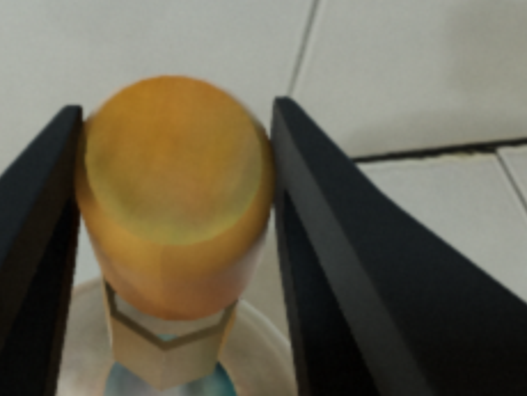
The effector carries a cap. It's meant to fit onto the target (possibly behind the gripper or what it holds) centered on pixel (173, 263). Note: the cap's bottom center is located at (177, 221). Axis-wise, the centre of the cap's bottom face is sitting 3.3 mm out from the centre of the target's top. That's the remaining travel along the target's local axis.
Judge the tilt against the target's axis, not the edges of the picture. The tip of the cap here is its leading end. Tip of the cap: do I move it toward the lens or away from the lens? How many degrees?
Toward the lens, 3°
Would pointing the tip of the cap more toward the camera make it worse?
No
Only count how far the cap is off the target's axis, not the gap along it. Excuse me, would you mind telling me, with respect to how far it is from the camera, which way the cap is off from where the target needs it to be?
Too far from the camera
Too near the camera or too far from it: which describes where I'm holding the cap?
Too far from it.
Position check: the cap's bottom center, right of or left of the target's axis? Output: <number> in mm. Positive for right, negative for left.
0
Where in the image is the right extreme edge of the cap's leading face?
(265, 231)
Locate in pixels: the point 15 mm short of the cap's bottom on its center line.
(180, 188)
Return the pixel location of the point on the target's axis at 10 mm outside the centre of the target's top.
(175, 240)
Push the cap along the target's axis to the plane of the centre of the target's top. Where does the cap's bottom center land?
(177, 229)
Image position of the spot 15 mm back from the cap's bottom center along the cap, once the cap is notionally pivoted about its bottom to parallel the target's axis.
(181, 184)
